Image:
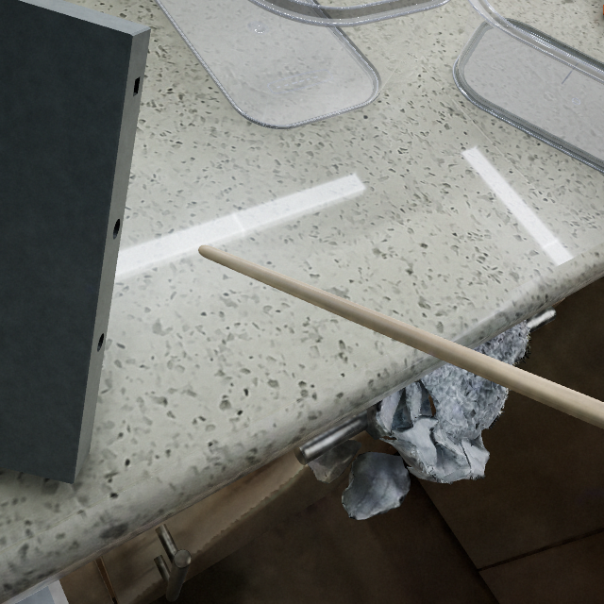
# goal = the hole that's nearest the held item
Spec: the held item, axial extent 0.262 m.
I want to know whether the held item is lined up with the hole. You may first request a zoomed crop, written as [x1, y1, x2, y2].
[100, 140, 320, 360]
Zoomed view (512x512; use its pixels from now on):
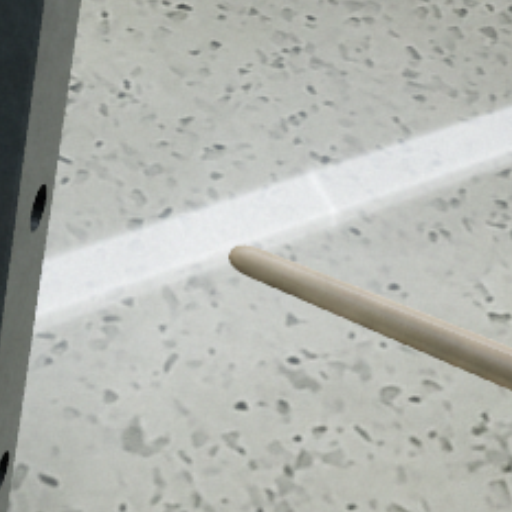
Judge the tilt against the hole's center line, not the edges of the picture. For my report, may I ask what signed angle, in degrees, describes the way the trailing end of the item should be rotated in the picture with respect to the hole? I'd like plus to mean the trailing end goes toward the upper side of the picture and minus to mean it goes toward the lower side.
+7°
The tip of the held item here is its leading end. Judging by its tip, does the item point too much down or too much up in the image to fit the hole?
up
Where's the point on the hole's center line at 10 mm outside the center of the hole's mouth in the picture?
(119,230)
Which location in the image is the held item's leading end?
(230,253)
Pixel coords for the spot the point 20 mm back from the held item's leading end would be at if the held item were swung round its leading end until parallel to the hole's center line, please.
(389,297)
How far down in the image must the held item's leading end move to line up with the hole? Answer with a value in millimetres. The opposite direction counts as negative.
+0.9
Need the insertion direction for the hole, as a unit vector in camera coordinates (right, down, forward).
[-0.96, -0.26, -0.09]
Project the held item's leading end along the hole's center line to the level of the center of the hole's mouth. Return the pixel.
(38,199)
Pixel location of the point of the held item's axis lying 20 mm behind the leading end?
(383,315)
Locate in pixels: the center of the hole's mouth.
(38,208)
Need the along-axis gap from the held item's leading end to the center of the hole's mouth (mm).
23.6
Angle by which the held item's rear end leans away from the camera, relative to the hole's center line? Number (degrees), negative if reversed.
-5
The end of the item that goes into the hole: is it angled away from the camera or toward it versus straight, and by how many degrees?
Away from the camera, 5°
